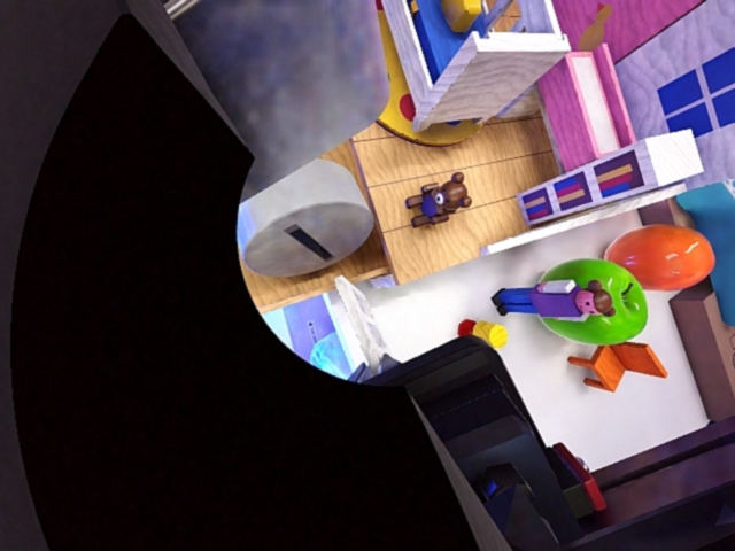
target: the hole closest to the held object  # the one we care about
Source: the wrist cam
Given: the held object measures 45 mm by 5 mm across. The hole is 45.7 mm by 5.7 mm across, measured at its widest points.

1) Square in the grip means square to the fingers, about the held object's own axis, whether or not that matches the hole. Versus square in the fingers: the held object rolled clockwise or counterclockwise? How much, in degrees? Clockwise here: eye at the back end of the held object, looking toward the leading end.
0°
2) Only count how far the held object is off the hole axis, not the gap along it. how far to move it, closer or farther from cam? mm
closer, 17.6 mm
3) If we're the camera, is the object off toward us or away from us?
away from us
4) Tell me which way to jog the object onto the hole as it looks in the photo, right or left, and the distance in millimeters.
Left, 10.5 millimeters
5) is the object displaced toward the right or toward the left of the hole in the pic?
toward the right
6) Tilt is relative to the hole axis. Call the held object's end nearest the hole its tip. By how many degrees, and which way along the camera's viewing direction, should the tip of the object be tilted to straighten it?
6° toward the camera
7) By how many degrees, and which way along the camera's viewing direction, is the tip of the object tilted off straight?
6° away from the camera
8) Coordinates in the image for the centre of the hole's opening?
[313, 246]
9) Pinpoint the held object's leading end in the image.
[350, 287]
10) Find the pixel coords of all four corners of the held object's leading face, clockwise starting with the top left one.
[332, 279], [341, 274], [364, 294], [357, 298]
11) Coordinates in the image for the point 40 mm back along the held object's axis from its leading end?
[378, 351]
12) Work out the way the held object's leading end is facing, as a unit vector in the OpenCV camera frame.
[-0.40, -0.83, 0.38]
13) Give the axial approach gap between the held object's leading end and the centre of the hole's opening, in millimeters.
25.5 mm
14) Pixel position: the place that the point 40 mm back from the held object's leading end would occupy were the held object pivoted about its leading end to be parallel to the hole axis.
[377, 351]
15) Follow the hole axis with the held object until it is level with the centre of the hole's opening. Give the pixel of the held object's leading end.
[335, 251]
